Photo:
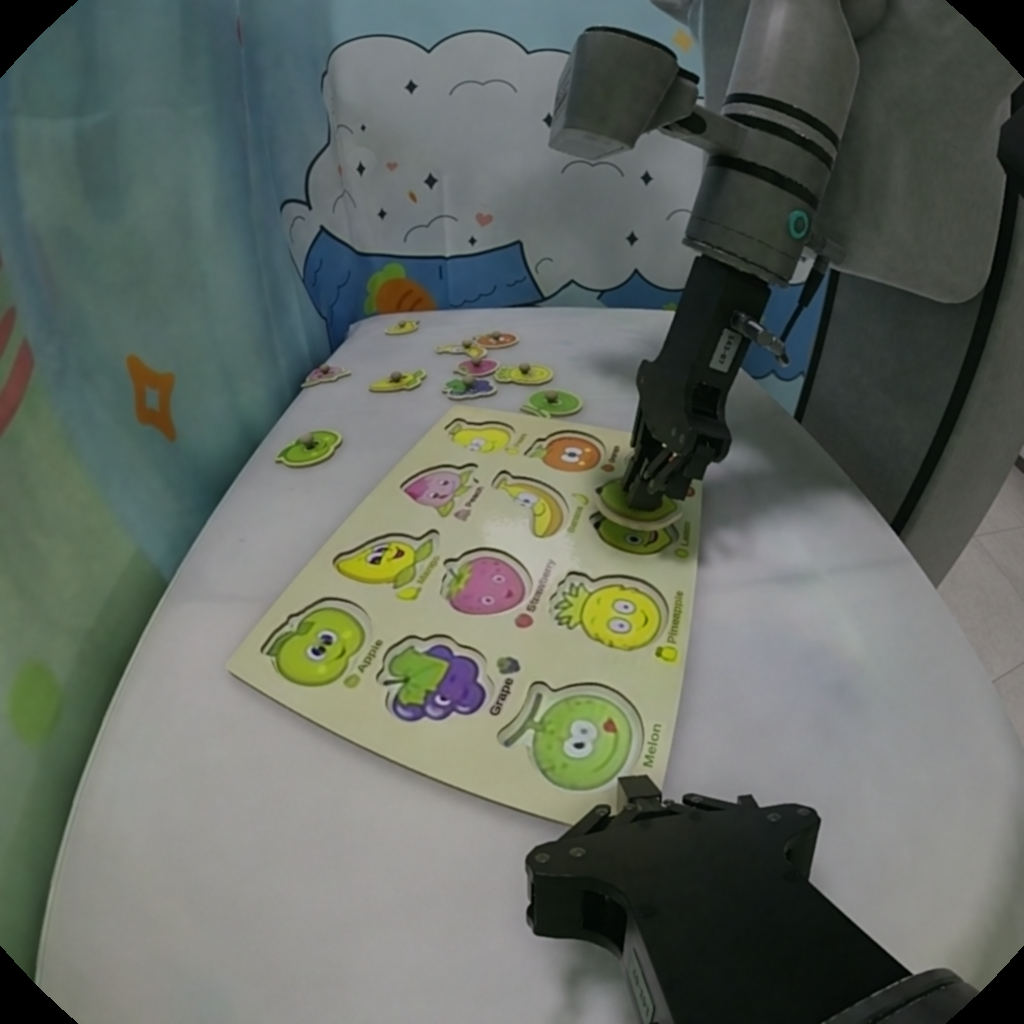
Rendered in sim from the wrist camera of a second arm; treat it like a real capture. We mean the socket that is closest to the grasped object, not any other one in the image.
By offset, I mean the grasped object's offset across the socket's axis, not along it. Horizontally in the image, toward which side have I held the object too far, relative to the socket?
The left.
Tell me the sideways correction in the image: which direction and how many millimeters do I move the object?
Right, 1.5 mm
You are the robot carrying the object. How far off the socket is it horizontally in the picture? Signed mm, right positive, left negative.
-1.5 mm
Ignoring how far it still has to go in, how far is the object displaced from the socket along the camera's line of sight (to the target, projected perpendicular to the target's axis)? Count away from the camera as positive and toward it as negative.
+2.6 mm
